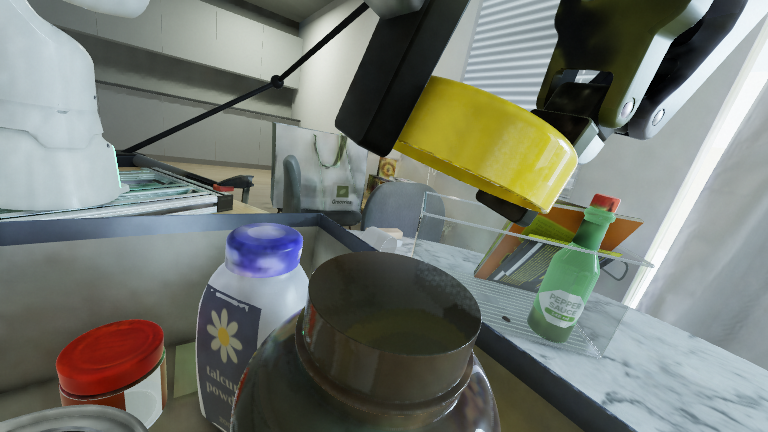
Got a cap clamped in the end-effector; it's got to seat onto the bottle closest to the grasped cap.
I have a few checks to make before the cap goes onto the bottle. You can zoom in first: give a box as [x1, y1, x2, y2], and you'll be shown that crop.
[270, 62, 640, 432]
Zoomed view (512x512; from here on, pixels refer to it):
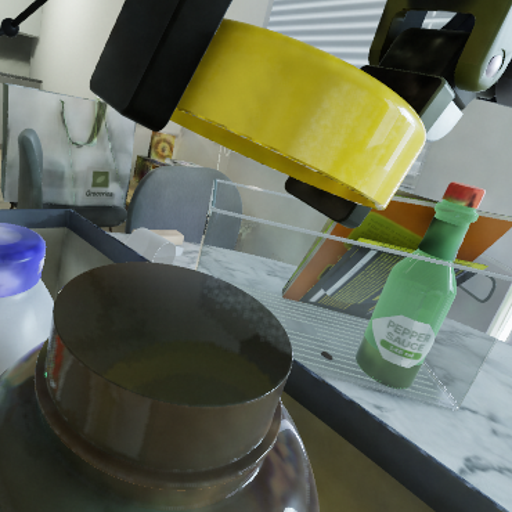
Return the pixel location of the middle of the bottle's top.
(175, 312)
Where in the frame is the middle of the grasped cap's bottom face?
(247, 151)
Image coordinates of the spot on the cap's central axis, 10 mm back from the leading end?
(269, 107)
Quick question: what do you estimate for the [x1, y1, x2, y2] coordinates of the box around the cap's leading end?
[126, 93, 383, 211]
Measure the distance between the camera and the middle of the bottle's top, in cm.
8.2 cm
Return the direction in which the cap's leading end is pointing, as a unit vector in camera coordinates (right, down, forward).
[-0.41, 0.89, 0.19]
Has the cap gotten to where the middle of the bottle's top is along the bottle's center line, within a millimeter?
No
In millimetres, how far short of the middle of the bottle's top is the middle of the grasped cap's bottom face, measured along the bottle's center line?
34.7 mm
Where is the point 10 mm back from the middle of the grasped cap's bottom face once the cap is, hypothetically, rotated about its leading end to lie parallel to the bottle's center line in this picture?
(260, 103)
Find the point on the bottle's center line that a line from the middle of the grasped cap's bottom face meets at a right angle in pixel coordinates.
(214, 150)
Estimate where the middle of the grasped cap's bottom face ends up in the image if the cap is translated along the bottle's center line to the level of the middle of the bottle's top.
(210, 295)
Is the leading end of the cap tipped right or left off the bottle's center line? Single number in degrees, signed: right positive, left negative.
-12
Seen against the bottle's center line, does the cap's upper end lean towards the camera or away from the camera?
Away
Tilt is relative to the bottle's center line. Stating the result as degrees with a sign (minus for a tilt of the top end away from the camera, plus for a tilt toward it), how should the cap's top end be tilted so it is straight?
+7°
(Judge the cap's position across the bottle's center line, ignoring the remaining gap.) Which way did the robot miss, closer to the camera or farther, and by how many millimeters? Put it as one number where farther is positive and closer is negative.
+12.3 mm
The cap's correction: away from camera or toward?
Toward the camera.
